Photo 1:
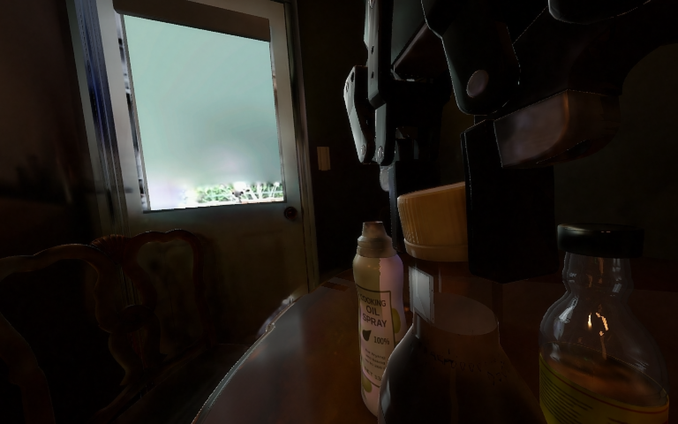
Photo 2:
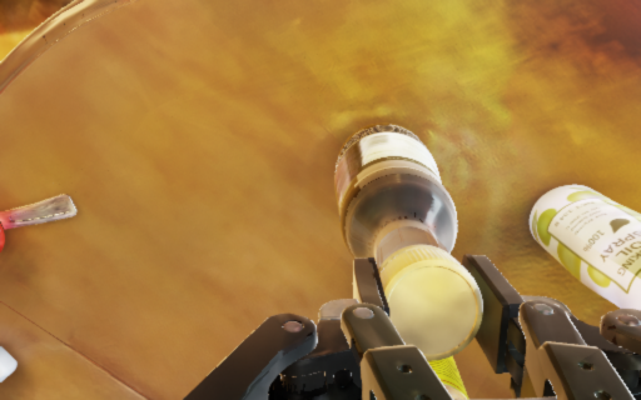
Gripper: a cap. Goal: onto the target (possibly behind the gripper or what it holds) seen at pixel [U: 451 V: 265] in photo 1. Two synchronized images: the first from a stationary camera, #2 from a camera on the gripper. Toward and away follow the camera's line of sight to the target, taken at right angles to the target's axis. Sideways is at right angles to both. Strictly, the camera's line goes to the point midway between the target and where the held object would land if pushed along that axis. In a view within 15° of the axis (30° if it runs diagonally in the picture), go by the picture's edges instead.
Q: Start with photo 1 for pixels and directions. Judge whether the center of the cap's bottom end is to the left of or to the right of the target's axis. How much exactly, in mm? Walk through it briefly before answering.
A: Leading end at (456, 243), target at (451, 265)
Gap along the axis ≈ 7.0 mm
Pushed straight on, it lands at (456, 263)
Its miss has a component of 5.8 px right
Scale that way ≈ 3.33 px/mm
Offset = 5.8 / 3.33 = 1.7 mm
Final answer: 1.7 mm right
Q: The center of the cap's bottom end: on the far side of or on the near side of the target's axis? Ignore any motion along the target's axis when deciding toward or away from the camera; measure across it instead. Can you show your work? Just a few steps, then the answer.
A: Photo 1: leading end at (456, 243), target at (451, 265)
Photo 2: leading end at (419, 292), target at (415, 276)
Let g be the gap along the axis, d the offset away from photo 1's camera, and s the offset to the right in photo 1
s ≈ 1.7 mm
In photo 1 it looks 7.4 mm out along the axis: 0.95 g + 0.32 d = 7.4
In photo 2 it looks 5.6 mm out along the axis: 0.42 g + 0.81 d + 0.42 s = 5.6
Solving: g = 7.0 mm, d = 2.4 mm
Final answer: Far side
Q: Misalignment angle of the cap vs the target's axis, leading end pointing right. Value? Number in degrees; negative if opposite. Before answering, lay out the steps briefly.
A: Leading end at (456, 243)
20 mm back along its center line: (445, 187)
If it were straight, that would be at (454, 185)
The difference has a component of 9.1 px left
At about 3.36 px/mm, that's 9.1 / 3.36 = 2.7 mm
Its rear end leans asin(2.7 / 20) = 8° that way, so its leading end points right
Final answer: 8
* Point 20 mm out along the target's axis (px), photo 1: (449, 207)
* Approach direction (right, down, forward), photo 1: [0.07, 0.99, 0.07]
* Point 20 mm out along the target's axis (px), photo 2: (424, 301)
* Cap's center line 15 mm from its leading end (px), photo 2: (428, 306)
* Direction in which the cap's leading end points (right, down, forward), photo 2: [0.02, -0.11, 0.99]
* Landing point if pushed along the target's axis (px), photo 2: (416, 283)
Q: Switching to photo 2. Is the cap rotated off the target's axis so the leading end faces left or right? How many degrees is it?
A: 5° left
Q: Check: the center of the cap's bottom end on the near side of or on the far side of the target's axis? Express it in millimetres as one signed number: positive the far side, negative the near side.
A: 2.9
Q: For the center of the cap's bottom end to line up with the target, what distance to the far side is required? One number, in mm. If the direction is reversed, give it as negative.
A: -2.9
